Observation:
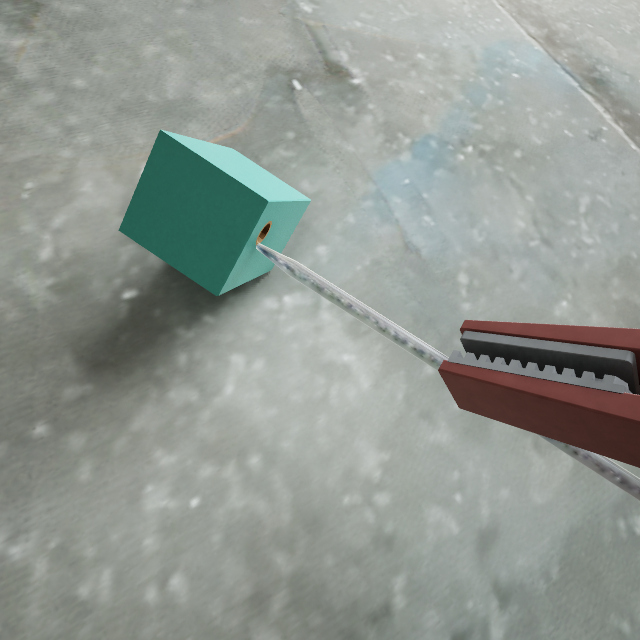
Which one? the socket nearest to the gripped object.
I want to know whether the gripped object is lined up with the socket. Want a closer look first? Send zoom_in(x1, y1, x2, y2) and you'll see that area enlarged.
zoom_in(230, 210, 330, 310)
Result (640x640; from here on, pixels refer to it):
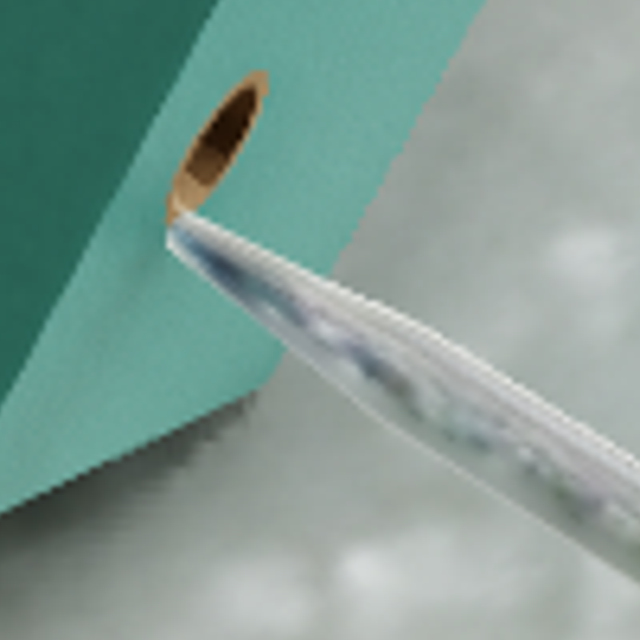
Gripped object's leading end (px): (176, 230)

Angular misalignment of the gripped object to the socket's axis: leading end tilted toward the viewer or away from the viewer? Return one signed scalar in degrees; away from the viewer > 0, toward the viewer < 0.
4
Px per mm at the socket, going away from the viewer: 5.0

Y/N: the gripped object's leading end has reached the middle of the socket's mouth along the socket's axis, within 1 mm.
Yes

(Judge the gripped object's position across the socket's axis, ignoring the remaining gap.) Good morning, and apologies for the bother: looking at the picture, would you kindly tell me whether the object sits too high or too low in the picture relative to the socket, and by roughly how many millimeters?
Too low, by 4.5 mm
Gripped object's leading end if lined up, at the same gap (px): (227, 156)
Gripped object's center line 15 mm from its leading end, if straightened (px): (422, 392)
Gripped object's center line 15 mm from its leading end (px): (422, 386)
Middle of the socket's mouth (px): (216, 148)
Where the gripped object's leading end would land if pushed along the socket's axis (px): (165, 222)
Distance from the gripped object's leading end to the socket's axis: 4.6 mm
